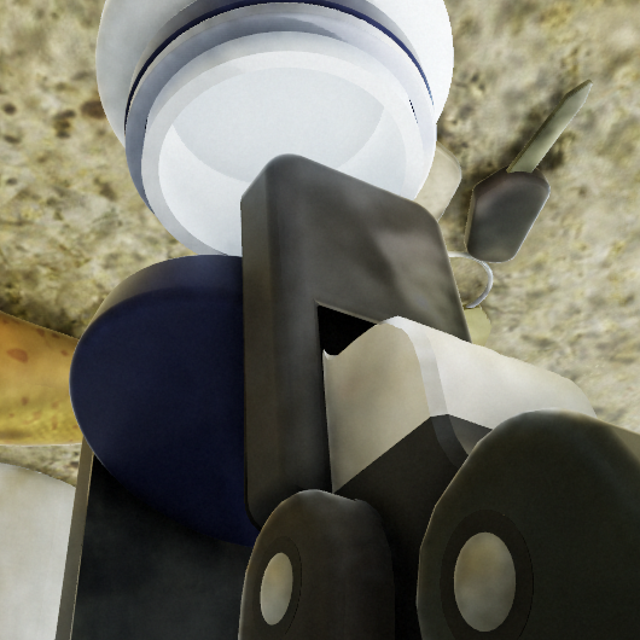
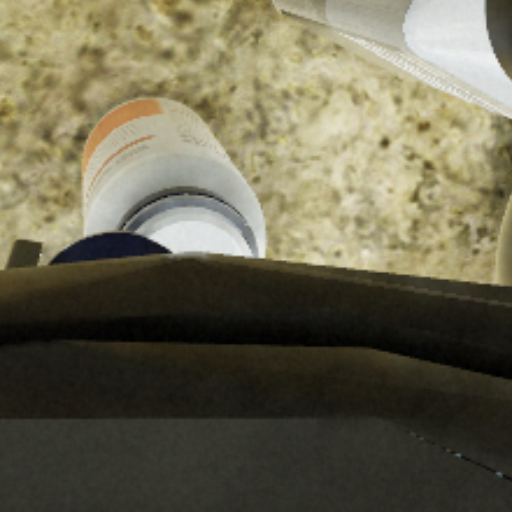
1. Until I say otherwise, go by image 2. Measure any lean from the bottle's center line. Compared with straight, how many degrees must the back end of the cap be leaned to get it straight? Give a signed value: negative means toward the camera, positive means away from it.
+16°

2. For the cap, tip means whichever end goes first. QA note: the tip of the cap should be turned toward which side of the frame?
Right

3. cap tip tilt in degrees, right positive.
-4

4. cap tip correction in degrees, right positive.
4

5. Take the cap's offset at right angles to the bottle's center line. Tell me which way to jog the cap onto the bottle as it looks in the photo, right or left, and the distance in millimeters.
Right, 18.7 millimeters

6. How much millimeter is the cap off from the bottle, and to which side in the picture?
18.7 mm to the left

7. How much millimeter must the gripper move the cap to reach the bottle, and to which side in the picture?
18.7 mm to the right
